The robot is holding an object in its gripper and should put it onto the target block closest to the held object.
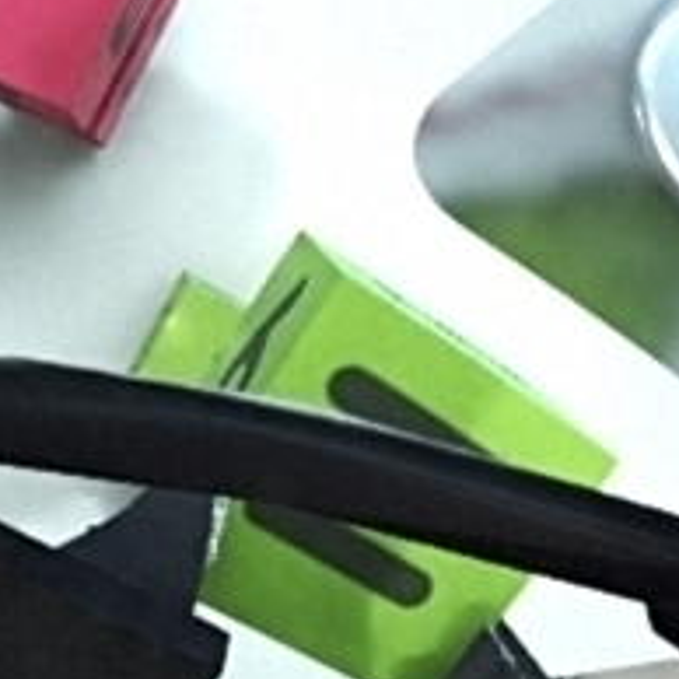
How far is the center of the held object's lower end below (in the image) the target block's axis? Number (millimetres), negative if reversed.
-13.9
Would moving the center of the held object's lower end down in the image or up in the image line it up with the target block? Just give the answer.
Down
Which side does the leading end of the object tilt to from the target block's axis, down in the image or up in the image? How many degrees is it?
Up, 6°
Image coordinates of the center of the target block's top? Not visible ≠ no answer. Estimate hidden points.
[229, 415]
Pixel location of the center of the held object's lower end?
[338, 409]
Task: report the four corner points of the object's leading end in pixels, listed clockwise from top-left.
[300, 226], [514, 368], [369, 569], [156, 451]
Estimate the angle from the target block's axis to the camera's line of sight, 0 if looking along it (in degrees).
14°
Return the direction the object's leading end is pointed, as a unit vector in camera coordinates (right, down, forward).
[-0.08, -0.35, 0.94]
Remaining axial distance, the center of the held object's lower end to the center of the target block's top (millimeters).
Hard to tell from nearly end-on: about 41 to 65 mm. A look from the side would settle it.
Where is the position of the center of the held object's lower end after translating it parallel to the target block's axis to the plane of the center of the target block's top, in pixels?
[291, 358]
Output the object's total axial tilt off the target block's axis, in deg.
6°
